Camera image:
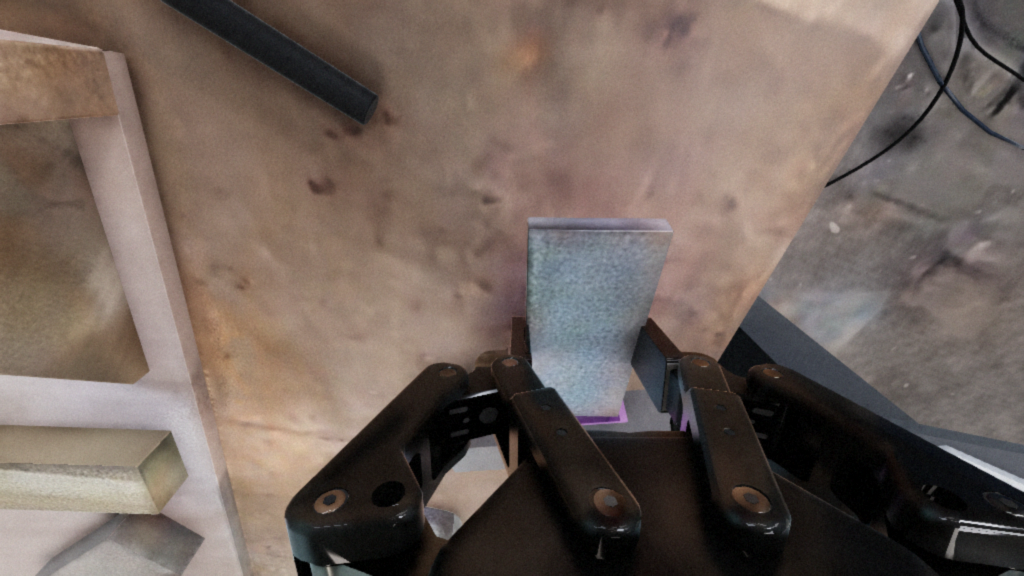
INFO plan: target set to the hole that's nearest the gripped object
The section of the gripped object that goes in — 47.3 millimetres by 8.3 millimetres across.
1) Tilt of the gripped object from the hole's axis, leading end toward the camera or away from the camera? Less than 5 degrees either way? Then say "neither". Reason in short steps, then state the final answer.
If it were straight, the gripped object would be seen about 22° from end-on
It's seen about 33° from end-on
Its back end leans 33 - 22 = 11° away from the camera, so its leading end points toward the camera
Final answer: toward
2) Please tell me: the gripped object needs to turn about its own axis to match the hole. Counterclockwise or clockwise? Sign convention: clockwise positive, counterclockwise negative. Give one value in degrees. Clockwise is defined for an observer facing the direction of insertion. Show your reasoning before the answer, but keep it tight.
Across its leading end, its midline runs from (523, 409) to (616, 409)
Matched to the hole, that would run from (523, 411) to (616, 407)
So it's rolled about 2° clockwise
Final answer: -2
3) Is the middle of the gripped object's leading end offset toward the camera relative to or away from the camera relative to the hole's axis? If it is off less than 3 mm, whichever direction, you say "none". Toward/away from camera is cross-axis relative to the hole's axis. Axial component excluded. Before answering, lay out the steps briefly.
Leading end at (569, 409), hole at (569, 413)
Gap along the axis ≈ 6.0 mm
Pushed straight in, it lands at (569, 414)
Its miss has a component of 0.4 px toward the camera
Scale that way ≈ 1.88 px/mm
Offset = 0.4 / 1.88 = 0.2 mm
Final answer: none
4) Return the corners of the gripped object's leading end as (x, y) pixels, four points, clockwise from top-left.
(523, 402), (614, 402), (618, 416), (523, 416)
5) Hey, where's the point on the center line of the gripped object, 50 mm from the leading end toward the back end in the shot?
(581, 342)
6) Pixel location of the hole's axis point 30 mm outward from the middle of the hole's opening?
(573, 389)
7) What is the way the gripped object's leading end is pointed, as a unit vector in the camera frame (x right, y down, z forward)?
[0.00, 0.76, 0.65]
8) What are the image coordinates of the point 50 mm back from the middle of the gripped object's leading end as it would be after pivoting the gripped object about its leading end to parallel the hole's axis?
(576, 362)
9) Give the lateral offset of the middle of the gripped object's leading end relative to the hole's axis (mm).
0.3 mm
